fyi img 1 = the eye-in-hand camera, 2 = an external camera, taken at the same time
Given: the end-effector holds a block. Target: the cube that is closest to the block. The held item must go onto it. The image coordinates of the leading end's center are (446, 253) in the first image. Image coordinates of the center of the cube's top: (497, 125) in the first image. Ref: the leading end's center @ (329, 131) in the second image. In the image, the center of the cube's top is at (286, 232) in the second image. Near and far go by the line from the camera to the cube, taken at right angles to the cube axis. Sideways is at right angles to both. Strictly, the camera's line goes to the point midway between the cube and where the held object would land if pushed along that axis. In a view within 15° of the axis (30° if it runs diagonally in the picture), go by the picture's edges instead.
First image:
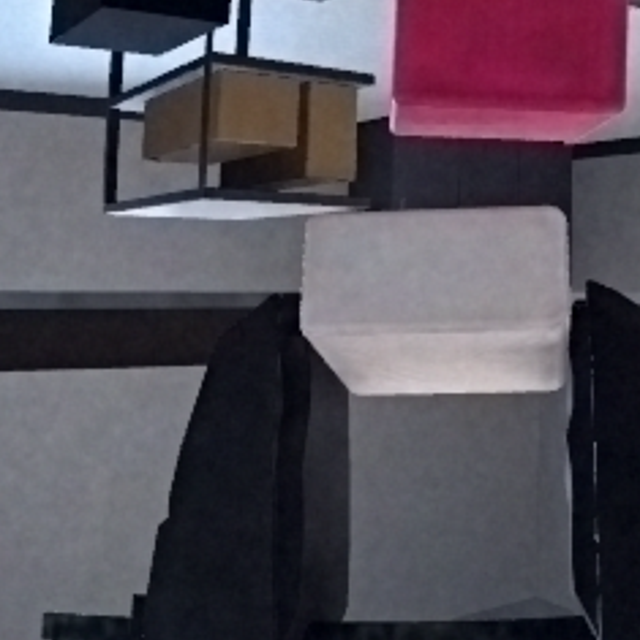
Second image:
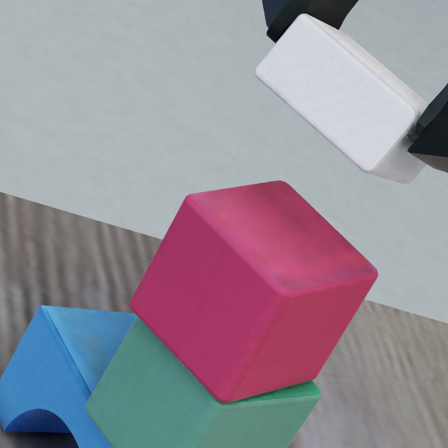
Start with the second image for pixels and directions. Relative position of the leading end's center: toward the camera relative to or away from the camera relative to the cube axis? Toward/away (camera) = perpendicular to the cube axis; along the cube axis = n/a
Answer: Away
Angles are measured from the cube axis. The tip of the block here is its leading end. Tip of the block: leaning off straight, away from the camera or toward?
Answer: Toward
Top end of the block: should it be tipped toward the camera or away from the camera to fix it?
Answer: toward
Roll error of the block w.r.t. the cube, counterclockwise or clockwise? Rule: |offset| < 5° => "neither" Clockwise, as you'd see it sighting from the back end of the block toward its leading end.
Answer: Counterclockwise
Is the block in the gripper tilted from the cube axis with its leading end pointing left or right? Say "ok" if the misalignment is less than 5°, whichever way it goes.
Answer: Left
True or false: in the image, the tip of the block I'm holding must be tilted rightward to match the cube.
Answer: True
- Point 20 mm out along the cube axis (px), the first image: (495, 269)
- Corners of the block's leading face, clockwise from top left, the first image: (304, 210), (565, 201), (563, 288), (352, 294)
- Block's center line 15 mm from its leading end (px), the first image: (445, 365)
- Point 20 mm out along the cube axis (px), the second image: (335, 151)
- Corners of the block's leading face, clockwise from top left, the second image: (249, 72), (295, 90), (407, 188), (368, 177)
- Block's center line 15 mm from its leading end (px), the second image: (380, 71)
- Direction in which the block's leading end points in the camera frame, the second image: [-0.61, 0.76, 0.23]
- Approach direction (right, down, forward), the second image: [-0.40, 0.75, 0.52]
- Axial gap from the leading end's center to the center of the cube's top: 18.0 mm
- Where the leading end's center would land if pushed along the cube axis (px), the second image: (286, 203)
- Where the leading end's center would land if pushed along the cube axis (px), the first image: (449, 115)
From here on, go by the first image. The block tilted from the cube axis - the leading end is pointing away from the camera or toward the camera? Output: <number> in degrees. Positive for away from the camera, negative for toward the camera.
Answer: 21
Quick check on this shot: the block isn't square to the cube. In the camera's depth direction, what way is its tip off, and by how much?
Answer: Away from the camera, 21°
